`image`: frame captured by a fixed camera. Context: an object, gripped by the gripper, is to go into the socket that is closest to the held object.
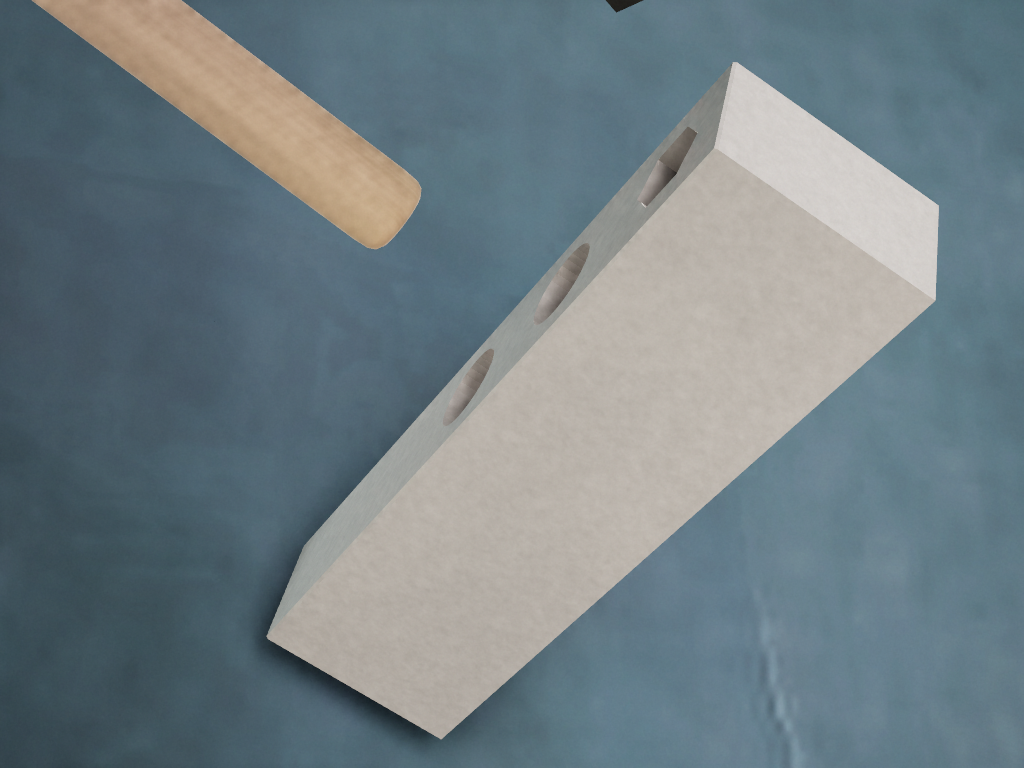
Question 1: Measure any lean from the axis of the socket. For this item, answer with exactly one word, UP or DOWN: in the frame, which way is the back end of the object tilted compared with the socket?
UP

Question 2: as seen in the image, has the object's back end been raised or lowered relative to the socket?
it's been raised.

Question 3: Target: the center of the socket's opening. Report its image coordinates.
(561, 283)

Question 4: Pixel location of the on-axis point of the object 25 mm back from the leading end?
(283, 132)

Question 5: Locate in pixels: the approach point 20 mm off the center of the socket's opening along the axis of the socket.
(467, 222)

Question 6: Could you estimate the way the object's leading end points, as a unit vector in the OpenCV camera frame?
[0.78, 0.57, 0.25]

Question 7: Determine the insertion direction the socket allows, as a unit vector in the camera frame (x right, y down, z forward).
[0.82, 0.53, 0.22]

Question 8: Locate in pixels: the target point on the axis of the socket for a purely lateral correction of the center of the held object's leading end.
(420, 191)

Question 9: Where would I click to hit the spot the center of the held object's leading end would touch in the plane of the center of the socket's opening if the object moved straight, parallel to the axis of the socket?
(542, 312)
